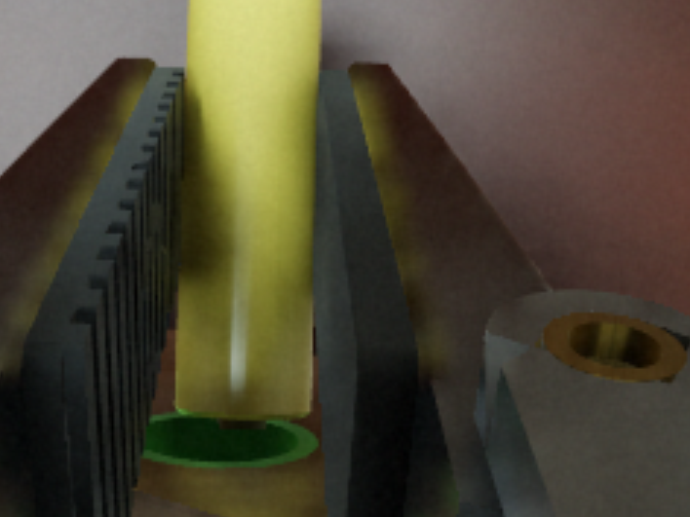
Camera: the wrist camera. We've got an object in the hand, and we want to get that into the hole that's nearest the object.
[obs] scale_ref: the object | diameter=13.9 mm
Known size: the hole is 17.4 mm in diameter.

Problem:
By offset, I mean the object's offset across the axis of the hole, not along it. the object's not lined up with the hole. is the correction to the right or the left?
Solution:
to the left
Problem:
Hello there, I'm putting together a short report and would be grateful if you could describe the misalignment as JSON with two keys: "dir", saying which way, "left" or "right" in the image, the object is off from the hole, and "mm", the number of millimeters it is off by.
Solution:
{"dir": "right", "mm": 2.7}
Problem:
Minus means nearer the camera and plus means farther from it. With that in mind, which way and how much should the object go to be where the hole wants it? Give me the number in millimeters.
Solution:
+2.1 mm
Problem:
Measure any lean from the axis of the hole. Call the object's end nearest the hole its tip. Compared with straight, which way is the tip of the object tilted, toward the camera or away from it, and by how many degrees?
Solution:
Toward the camera, 10.5°
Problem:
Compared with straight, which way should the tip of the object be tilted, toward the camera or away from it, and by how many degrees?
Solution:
Away from the camera, 10.5°
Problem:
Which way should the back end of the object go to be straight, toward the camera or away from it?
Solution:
Toward the camera, by 10.5°.
